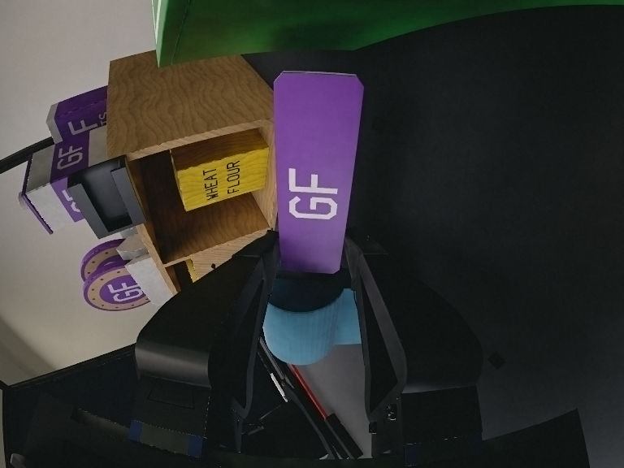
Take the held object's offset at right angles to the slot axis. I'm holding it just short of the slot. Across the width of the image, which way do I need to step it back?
To the left.

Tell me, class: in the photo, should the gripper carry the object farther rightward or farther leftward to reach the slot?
It should carry it farther leftward.

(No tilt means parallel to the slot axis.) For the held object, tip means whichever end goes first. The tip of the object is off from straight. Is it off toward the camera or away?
away

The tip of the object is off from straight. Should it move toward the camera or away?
toward

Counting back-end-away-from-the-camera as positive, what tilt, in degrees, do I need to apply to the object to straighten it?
3 degrees

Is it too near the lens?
Yes

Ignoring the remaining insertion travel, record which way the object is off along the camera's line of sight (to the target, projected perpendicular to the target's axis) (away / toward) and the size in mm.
Toward, 2.8 mm

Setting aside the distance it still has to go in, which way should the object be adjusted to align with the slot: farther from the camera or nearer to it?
Farther
